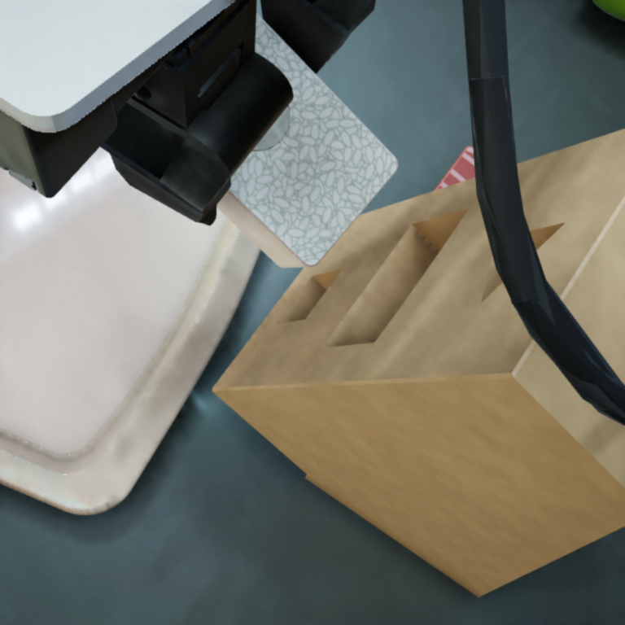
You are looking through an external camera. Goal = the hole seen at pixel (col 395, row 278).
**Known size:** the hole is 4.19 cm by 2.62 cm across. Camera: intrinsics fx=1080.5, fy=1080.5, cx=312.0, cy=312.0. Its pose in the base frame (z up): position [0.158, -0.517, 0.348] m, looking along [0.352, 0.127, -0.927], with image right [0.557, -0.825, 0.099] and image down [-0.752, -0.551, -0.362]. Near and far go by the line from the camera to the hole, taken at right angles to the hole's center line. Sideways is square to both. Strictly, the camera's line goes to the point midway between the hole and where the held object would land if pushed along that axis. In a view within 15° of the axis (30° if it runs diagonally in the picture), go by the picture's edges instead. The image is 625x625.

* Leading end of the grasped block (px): [343, 219]
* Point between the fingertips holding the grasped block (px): [249, 136]
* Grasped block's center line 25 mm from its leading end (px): [272, 149]
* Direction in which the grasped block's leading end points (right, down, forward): [0.70, 0.66, 0.28]
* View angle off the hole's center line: 71 deg
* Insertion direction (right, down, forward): [0.70, 0.65, 0.30]
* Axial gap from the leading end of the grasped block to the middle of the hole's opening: 15.1 mm
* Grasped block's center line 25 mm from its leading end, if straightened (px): [272, 150]
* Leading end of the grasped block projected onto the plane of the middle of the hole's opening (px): [383, 260]

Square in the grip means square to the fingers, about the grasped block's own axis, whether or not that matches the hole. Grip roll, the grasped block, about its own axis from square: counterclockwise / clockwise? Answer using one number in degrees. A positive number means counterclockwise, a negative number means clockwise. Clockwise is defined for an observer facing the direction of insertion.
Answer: -10

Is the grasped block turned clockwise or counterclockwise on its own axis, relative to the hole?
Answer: Clockwise

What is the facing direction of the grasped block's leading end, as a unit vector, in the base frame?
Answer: [-0.01, -0.90, -0.43]

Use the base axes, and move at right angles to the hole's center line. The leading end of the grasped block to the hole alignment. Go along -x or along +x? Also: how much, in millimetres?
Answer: -x, 8.6 mm

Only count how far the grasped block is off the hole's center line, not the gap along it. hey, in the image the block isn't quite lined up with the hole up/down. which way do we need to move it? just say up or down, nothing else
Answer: down

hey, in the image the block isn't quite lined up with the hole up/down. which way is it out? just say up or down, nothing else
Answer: up

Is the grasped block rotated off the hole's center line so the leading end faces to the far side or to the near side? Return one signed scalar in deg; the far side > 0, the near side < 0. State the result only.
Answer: -1

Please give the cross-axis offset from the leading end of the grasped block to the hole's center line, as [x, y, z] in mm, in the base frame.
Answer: [-8.6, -6.3, 12.7]

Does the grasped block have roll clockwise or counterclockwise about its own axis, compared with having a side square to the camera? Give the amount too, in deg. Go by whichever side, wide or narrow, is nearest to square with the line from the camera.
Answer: Counterclockwise, 18 deg

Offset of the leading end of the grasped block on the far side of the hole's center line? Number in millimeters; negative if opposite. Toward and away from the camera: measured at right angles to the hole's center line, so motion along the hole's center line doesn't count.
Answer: 16.5

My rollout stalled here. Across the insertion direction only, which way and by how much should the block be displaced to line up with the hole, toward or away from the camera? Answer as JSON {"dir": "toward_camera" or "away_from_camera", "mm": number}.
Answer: {"dir": "toward_camera", "mm": 16.5}
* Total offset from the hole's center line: 16.6 mm
